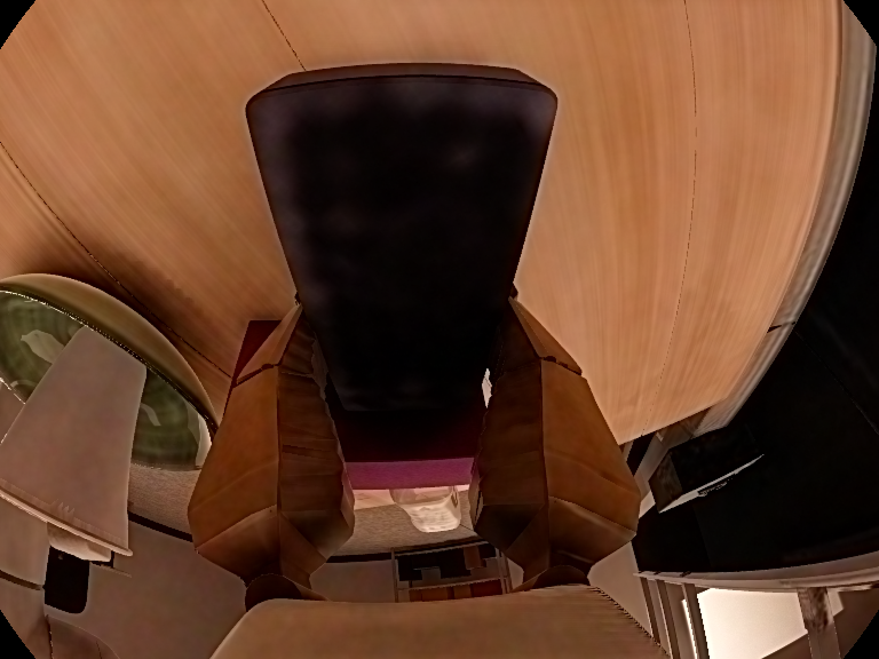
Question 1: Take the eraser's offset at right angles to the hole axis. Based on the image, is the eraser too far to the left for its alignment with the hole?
No

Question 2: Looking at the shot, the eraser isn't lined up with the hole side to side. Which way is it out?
Right

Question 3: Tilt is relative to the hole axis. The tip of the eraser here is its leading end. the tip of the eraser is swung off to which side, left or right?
right

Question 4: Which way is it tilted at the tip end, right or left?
right

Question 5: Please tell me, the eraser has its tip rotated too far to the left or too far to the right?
Too far to the right.
